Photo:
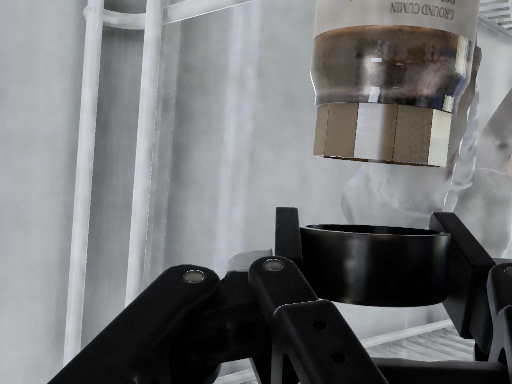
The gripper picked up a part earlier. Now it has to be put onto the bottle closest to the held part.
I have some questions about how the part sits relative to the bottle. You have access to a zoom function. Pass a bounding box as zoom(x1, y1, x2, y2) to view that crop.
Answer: zoom(250, 80, 510, 340)
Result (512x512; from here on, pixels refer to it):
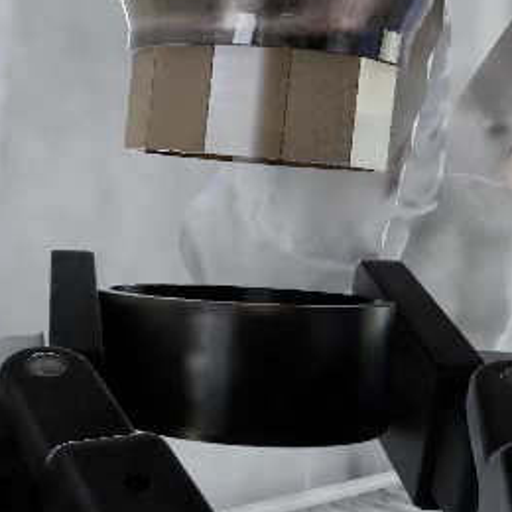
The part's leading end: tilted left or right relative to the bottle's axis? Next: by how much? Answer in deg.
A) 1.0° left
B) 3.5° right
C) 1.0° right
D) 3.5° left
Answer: D
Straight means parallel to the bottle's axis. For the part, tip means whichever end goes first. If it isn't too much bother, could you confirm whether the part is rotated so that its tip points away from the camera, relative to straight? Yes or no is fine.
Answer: Yes
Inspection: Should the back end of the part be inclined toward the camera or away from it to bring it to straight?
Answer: The back end should be inclined 1.8° away from the camera.
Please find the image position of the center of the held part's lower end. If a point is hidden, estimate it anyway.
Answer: [240, 293]
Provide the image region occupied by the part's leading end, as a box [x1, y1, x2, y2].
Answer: [95, 283, 394, 306]
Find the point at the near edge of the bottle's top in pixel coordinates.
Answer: [253, 156]
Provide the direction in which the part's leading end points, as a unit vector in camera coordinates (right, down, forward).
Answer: [0.04, -1.00, 0.00]
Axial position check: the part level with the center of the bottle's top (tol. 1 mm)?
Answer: No
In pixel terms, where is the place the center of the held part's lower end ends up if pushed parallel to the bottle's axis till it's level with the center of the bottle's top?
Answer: [253, 161]
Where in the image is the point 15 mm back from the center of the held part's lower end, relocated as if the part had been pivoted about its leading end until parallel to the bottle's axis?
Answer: [230, 391]
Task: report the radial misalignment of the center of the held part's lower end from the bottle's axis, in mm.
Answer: 0.1 mm
